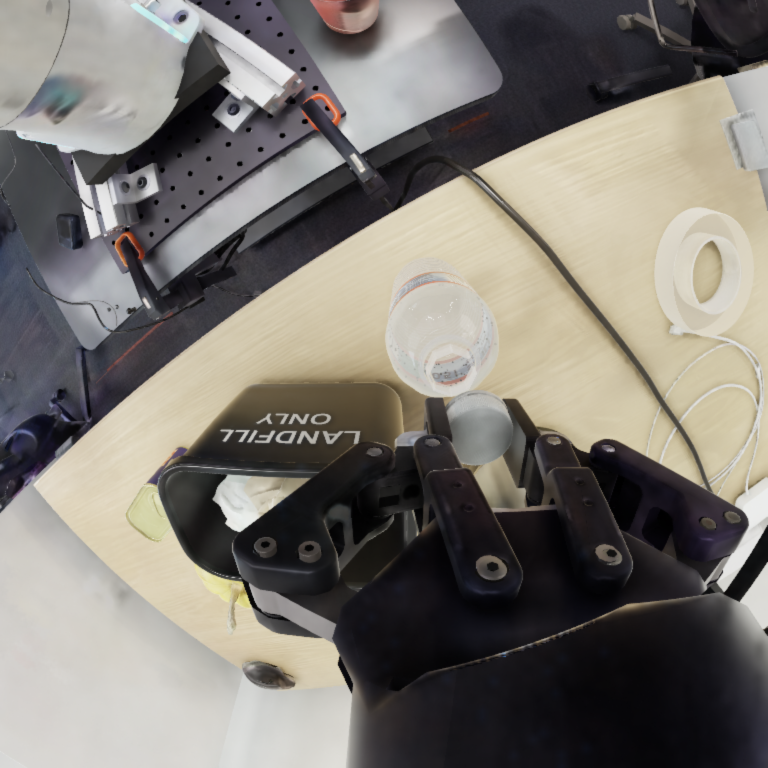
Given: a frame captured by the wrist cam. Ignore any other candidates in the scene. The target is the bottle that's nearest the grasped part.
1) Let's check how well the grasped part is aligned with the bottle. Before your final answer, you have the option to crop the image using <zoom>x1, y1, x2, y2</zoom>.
<zoom>410, 320, 560, 470</zoom>
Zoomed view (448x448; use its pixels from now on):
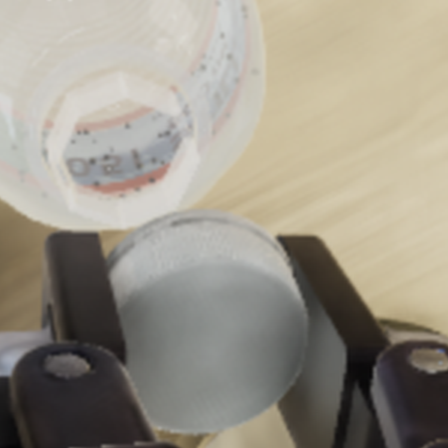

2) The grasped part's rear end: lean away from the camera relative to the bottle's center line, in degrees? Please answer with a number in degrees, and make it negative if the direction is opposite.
-0.2

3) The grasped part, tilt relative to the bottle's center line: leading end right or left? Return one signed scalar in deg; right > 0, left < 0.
-0.4

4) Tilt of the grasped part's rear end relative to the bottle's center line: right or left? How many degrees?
0.4 degrees right

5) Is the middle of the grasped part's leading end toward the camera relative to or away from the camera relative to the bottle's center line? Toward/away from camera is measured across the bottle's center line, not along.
Away

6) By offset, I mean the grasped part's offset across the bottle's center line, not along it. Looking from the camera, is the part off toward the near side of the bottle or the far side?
Far side
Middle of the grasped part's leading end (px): (192, 303)
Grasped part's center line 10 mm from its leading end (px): (205, 342)
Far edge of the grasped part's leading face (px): (215, 386)
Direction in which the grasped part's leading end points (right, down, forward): [0.04, -0.42, 0.91]
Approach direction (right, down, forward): [0.04, -0.42, 0.91]
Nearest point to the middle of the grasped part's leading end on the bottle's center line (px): (148, 246)
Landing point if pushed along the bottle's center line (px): (164, 212)
